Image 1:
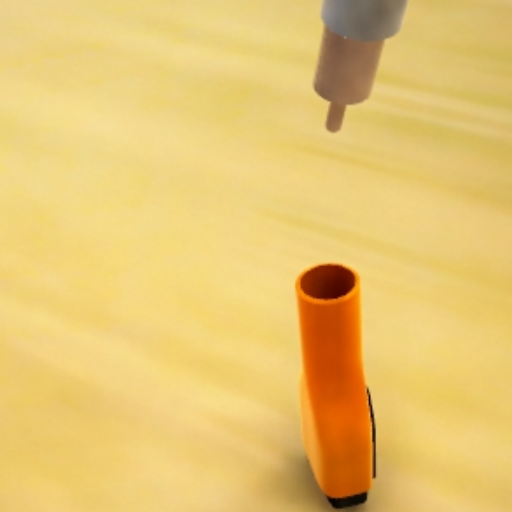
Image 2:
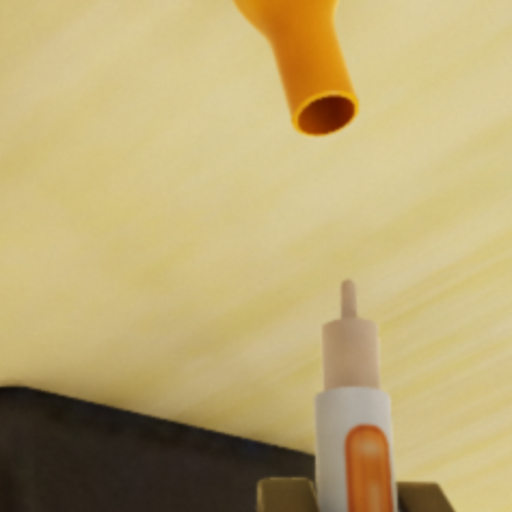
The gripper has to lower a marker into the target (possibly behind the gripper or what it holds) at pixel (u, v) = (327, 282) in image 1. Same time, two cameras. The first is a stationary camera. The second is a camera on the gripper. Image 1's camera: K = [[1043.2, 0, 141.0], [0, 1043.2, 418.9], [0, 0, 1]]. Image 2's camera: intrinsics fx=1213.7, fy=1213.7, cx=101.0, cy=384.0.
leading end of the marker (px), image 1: [332, 131]
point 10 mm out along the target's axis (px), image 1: [324, 231]
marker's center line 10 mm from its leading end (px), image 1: [345, 69]
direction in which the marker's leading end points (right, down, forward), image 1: [-0.03, 0.58, 0.81]
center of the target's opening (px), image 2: [326, 115]
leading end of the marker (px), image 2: [347, 279]
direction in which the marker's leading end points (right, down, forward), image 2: [0.03, -0.95, 0.32]
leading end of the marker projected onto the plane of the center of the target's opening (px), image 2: [304, 122]
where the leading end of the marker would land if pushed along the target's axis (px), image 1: [339, 293]
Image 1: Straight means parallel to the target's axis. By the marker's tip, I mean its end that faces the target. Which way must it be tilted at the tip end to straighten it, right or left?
right
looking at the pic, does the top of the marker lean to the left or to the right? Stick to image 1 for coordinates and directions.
right
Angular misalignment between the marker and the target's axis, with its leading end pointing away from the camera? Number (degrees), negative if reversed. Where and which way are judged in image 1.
7
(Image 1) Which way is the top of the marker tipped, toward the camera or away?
toward
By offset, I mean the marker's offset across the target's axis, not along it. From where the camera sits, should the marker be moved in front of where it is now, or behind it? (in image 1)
behind
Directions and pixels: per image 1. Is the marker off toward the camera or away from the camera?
toward the camera
